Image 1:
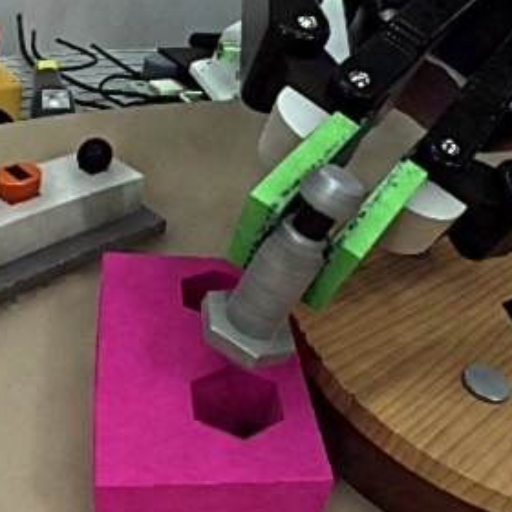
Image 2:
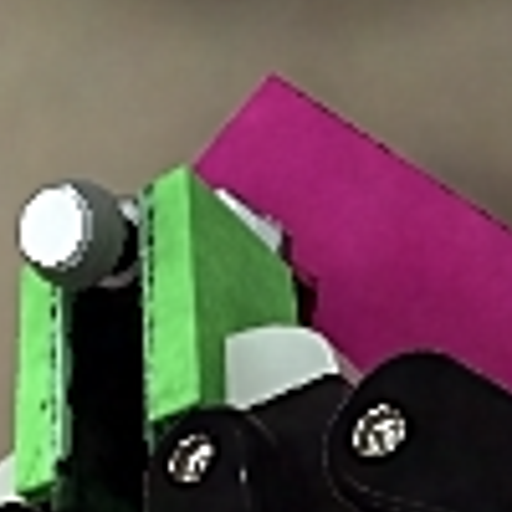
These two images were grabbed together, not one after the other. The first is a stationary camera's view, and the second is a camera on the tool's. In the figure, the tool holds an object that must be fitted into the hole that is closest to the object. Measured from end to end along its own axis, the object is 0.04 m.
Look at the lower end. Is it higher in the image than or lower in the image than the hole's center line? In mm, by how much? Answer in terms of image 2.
Lower, 0.3 mm

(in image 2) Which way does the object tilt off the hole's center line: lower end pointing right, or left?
Right

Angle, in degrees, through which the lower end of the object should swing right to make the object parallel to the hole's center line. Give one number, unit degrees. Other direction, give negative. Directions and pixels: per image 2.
-12
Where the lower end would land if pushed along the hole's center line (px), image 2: (261,312)
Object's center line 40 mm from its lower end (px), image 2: (52,228)
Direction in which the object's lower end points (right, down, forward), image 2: [0.46, 0.27, 0.85]
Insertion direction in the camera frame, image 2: [0.28, 0.47, 0.84]
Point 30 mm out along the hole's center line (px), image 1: (260,288)
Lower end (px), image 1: (241,336)

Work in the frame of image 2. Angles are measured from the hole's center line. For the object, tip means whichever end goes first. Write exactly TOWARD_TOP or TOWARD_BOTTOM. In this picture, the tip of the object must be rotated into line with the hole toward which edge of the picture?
TOWARD_BOTTOM

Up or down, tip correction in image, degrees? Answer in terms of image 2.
Down 11°
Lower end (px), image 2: (228,275)
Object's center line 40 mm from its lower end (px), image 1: (342,178)

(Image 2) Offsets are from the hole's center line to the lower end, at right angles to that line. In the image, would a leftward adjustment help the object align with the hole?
Yes

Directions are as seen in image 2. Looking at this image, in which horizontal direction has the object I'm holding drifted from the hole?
To the right.
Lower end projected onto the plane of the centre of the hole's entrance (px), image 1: (229,394)
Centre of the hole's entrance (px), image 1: (236,400)
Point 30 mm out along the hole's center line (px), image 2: (180,239)
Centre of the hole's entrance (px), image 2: (246,312)

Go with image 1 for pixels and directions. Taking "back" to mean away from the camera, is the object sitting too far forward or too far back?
too far back

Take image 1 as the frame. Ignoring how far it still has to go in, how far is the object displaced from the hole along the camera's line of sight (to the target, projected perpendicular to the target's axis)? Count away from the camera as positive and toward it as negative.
+1.5 mm
